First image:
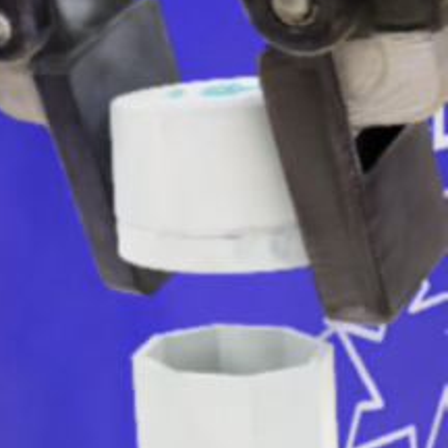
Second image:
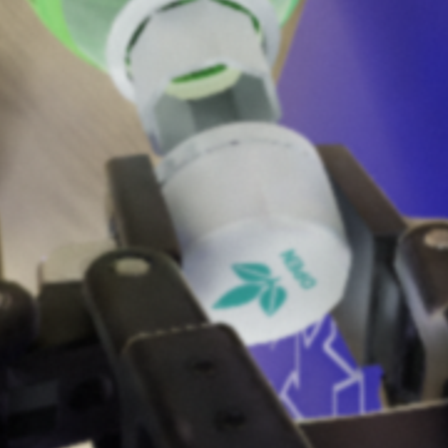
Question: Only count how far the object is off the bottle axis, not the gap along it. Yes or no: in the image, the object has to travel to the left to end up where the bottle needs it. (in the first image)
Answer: Yes
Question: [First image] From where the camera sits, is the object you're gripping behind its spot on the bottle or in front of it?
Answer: Behind
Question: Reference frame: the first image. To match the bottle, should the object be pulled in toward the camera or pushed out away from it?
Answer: Pulled in
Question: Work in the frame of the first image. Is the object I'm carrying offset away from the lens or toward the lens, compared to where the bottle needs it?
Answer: It's offset away from the lens.
